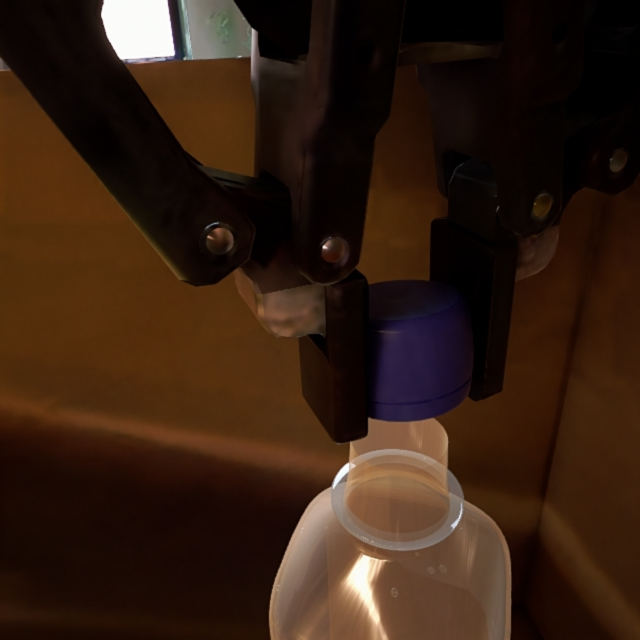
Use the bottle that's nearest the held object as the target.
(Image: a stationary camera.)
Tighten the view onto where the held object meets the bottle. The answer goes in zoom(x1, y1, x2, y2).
zoom(240, 250, 530, 540)
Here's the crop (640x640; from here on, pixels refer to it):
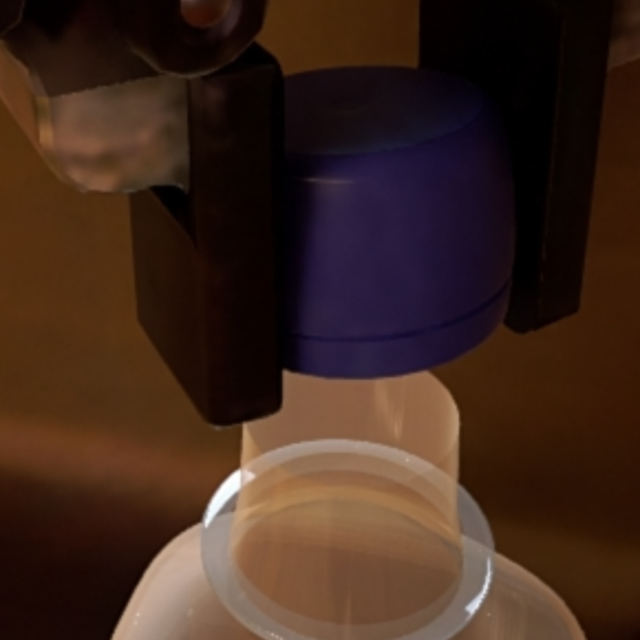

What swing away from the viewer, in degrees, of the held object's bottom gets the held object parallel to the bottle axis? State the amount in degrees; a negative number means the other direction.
6.7

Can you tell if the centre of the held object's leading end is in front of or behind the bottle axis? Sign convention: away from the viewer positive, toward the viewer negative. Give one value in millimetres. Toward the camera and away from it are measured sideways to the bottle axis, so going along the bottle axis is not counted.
-0.3

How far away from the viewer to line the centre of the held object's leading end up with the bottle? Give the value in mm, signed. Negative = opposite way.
0.3

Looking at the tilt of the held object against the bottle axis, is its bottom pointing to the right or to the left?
right

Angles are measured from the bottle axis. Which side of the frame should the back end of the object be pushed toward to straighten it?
Right
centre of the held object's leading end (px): (361, 307)
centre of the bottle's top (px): (350, 412)
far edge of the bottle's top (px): (353, 346)
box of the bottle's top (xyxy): [244, 347, 460, 487]
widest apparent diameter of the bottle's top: 217 px
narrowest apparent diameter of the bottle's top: 140 px
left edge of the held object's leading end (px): (219, 311)
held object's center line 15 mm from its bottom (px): (352, 171)
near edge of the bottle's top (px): (347, 488)
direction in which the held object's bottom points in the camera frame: [0.11, 0.93, 0.36]
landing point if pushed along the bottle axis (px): (357, 414)
